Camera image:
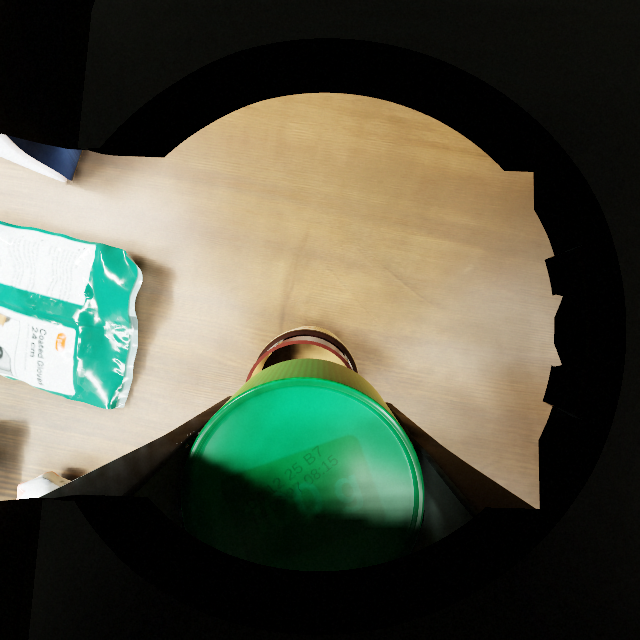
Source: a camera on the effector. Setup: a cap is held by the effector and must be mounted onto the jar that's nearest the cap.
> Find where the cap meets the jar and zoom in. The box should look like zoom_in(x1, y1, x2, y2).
zoom_in(170, 210, 510, 550)
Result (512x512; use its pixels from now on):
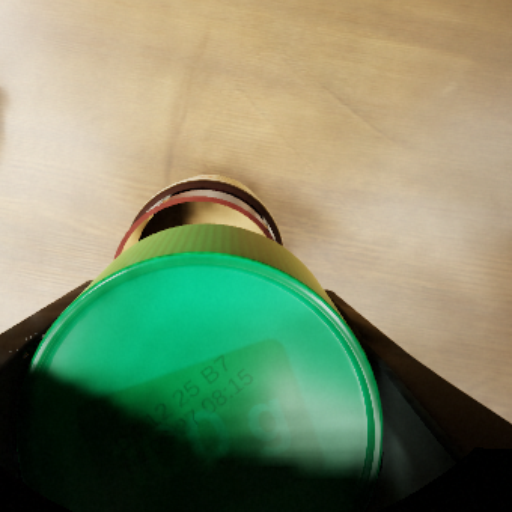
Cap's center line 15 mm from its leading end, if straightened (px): [202, 399]
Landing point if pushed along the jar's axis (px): [212, 308]
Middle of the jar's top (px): [198, 284]
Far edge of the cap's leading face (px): [185, 483]
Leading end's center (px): [207, 355]
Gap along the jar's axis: 26.5 mm
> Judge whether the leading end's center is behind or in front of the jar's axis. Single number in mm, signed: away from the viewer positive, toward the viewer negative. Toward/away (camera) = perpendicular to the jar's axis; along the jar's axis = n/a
7.2
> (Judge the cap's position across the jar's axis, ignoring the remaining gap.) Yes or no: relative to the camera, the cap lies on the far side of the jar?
Yes
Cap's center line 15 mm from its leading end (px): [203, 399]
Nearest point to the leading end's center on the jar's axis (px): [188, 324]
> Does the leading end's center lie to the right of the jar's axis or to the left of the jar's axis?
Right
